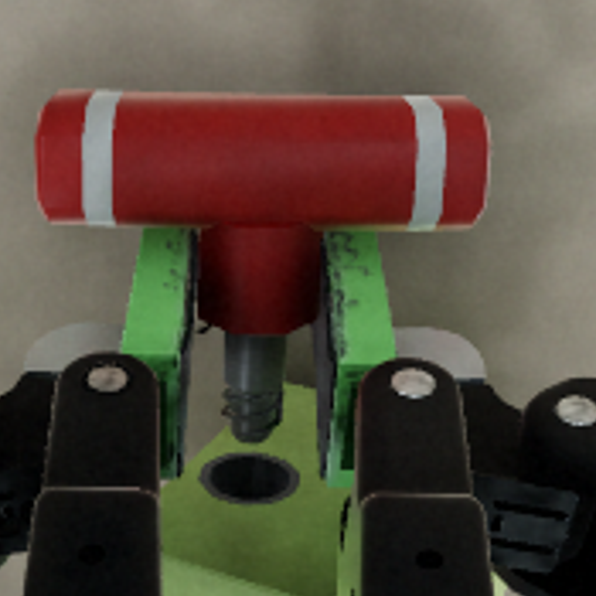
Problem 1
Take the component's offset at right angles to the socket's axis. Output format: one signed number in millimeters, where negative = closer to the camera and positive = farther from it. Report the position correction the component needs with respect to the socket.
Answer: 2
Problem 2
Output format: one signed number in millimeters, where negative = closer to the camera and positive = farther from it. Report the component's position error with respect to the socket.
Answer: -2
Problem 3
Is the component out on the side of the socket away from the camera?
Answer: No
